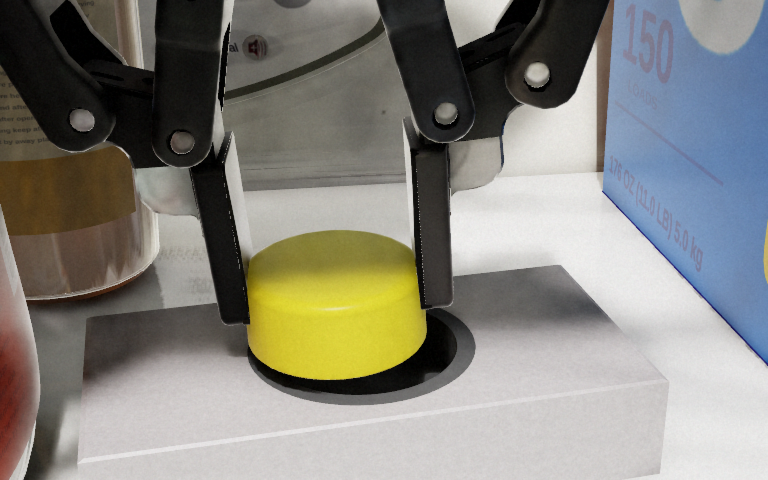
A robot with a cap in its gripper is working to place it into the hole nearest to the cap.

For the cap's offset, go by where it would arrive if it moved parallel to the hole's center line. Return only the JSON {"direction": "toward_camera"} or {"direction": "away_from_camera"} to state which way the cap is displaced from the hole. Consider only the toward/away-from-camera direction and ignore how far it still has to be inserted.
{"direction": "toward_camera"}
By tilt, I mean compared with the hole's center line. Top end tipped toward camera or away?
toward
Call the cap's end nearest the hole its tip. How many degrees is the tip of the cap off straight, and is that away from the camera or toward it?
2°, away from the camera
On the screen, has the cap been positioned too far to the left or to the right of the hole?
It has been positioned too far to the left.
